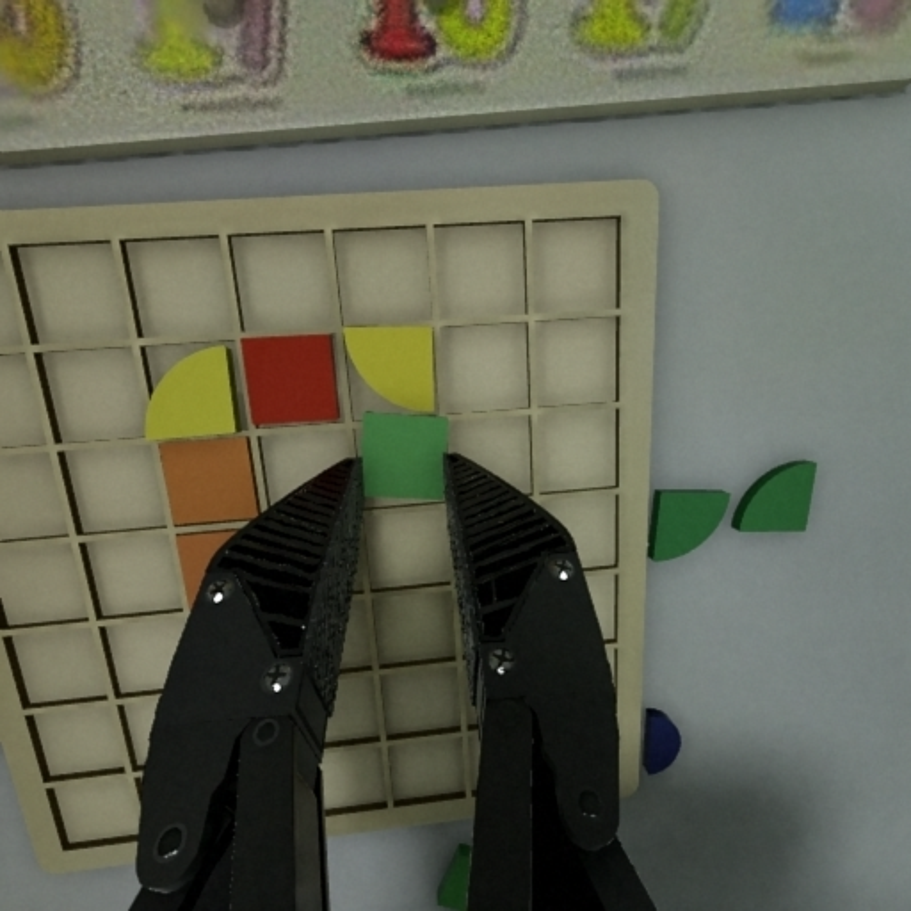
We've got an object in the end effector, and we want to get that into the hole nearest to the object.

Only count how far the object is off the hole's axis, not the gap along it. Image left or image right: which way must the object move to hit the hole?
Image left
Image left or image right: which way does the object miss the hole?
Image right
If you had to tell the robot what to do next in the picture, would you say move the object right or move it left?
I'd say move it left.
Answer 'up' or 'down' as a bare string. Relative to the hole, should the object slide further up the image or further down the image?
down
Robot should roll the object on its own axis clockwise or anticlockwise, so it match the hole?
anticlockwise
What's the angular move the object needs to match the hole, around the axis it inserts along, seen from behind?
7.7 degrees counterclockwise
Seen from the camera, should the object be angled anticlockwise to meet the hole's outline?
Yes
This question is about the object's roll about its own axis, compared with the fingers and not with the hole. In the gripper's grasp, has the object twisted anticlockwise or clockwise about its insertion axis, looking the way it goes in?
Clockwise
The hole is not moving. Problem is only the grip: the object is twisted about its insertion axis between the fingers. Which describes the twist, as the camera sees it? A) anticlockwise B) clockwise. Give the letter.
B
